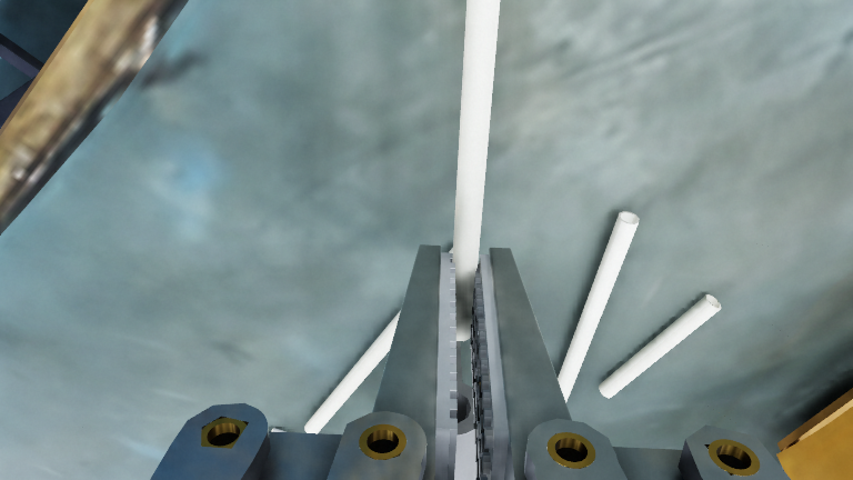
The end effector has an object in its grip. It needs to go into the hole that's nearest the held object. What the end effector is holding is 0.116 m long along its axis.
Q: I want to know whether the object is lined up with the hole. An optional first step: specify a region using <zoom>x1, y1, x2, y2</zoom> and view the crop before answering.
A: <zoom>340, 190, 630, 480</zoom>
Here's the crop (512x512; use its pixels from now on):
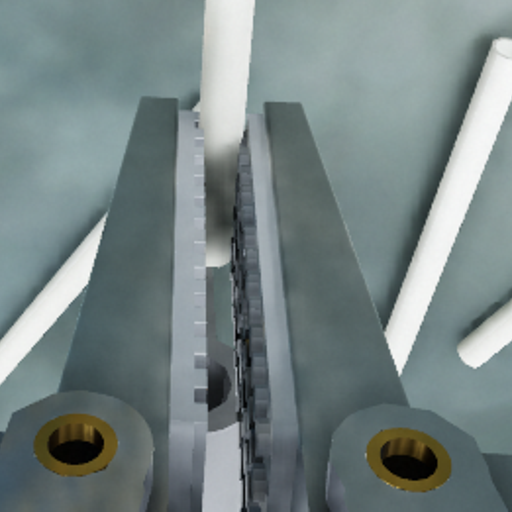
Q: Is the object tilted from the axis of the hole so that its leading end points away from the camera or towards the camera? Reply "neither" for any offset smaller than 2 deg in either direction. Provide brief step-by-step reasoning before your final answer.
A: Leading end at (212, 252)
30 mm back along its center line: (226, 60)
If it were straight, that would be at (227, 74)
The difference has a component of 14.5 px away from the camera
At about 5.57 px/mm, that's 14.5 / 5.57 = 2.6 mm
Its tail end leans asin(2.6 / 30) = 5° that way, so its leading end points towards the camera
Answer: towards
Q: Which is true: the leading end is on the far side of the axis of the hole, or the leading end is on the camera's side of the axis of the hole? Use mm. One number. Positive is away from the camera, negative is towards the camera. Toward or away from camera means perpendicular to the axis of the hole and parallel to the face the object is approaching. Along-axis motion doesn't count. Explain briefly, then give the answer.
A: Leading end at (212, 252), hole at (199, 383)
Gap along the axis ≈ 33.0 mm
Pushed straight in, it lands at (200, 401)
Its miss has a component of 18.2 px towards the camera
Scale that way ≈ 5.68 px/mm
Offset = 18.2 / 5.68 = 3.2 mm
Answer: -3.2
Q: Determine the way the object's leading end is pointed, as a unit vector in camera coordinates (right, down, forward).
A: [-0.02, 0.82, 0.58]
